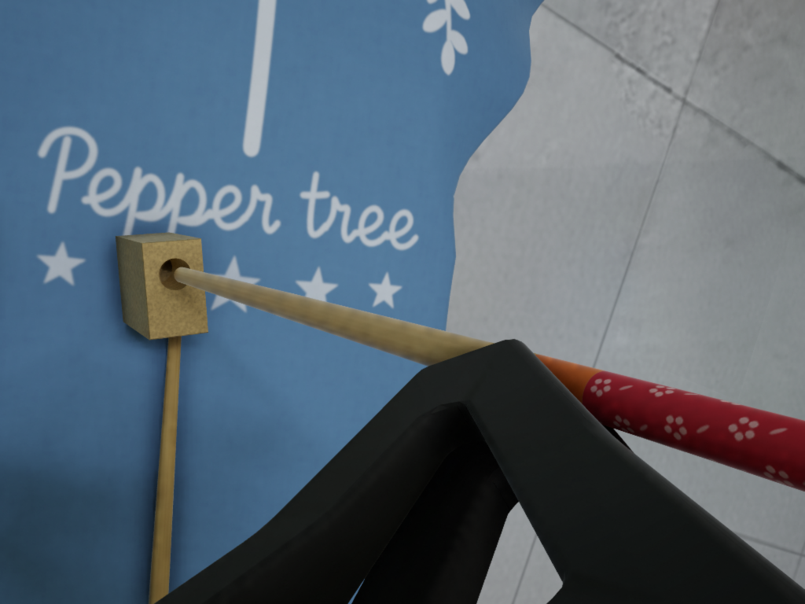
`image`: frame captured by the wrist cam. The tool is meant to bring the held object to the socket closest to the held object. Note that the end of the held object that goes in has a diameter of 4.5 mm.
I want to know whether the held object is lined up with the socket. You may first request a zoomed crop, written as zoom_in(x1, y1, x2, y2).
zoom_in(110, 220, 210, 320)
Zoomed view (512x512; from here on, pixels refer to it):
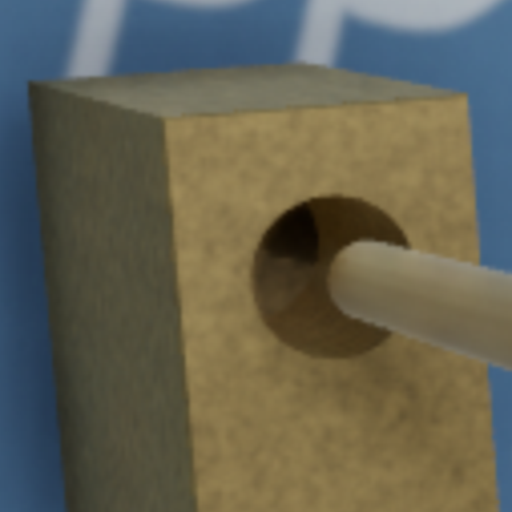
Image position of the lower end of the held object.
[364, 279]
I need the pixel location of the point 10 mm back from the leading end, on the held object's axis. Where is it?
[421, 295]
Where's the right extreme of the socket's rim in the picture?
[416, 273]
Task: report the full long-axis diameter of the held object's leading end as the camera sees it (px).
80
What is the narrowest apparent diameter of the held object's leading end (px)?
78
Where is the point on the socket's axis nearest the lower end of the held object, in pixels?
[395, 299]
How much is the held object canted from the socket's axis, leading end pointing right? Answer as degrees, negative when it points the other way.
-2.2
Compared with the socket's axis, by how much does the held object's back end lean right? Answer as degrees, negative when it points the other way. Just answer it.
2.2
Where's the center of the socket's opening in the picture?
[334, 277]
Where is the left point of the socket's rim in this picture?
[250, 281]
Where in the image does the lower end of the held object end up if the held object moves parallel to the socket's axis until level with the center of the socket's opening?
[303, 258]
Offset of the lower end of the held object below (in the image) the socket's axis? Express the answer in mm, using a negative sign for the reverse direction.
-1
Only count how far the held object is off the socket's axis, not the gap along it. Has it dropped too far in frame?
No
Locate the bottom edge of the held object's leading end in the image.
[365, 318]
